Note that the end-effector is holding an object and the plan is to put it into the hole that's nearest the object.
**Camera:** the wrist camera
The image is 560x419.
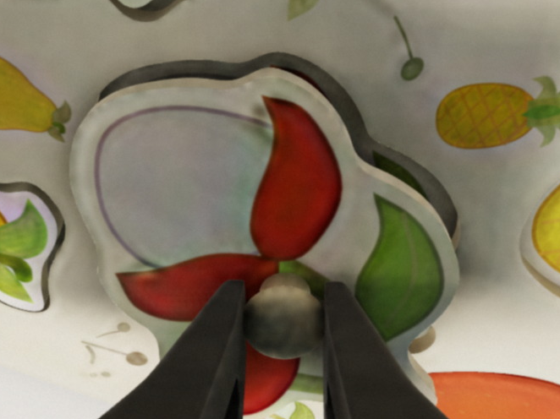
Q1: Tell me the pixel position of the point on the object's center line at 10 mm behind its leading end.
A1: [276, 299]
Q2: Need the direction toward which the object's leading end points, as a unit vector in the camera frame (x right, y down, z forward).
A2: [0.00, -0.41, 0.91]
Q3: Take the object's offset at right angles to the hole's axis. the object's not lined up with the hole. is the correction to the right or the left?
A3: to the right
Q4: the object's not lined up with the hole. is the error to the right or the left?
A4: to the left
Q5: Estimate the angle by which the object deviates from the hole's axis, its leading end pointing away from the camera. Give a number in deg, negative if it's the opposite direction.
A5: 9.9
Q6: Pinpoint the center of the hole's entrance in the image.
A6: [285, 228]
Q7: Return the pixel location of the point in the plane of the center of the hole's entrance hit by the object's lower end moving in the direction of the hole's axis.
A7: [281, 227]
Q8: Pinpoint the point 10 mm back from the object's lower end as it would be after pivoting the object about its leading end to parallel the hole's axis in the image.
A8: [274, 308]
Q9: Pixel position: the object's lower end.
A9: [278, 261]
